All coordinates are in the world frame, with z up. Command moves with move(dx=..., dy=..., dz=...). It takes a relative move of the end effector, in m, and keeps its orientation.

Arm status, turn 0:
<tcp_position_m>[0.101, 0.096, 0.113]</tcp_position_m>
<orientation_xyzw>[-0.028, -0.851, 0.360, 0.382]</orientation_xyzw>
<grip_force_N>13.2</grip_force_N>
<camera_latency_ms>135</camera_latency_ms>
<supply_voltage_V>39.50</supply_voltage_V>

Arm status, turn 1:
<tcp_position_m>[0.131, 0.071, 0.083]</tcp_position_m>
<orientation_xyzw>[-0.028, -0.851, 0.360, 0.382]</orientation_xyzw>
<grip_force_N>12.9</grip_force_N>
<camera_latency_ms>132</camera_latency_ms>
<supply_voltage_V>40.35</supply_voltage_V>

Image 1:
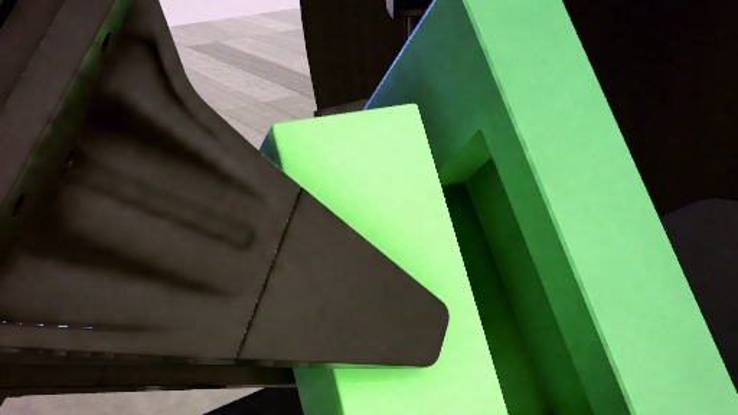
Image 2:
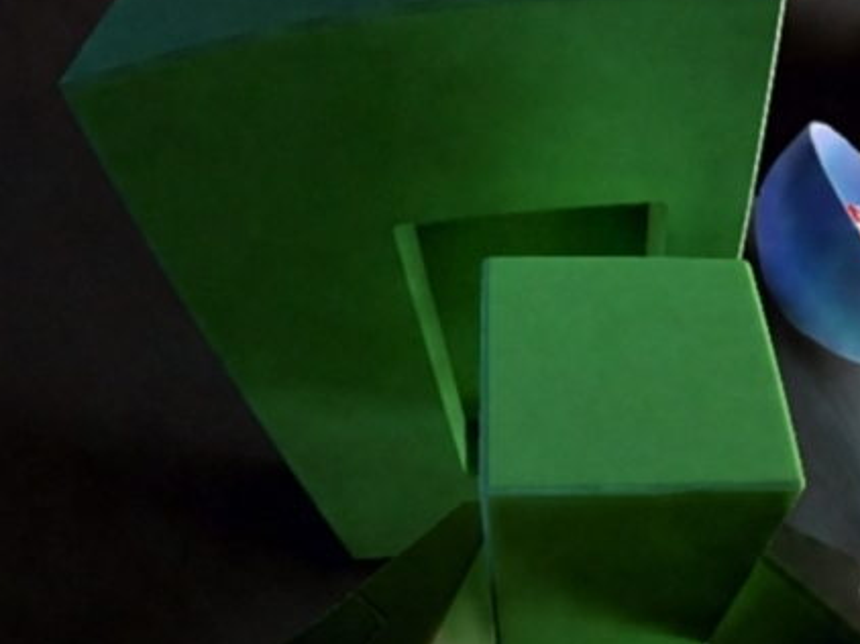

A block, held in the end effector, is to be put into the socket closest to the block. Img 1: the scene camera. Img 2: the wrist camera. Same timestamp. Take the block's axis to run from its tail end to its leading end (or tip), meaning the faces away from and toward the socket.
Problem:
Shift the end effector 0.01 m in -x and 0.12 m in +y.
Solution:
move(dx=-0.010, dy=0.120, dz=0.000)
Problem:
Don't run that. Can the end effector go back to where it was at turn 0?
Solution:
move(dx=-0.030, dy=0.025, dz=0.030)
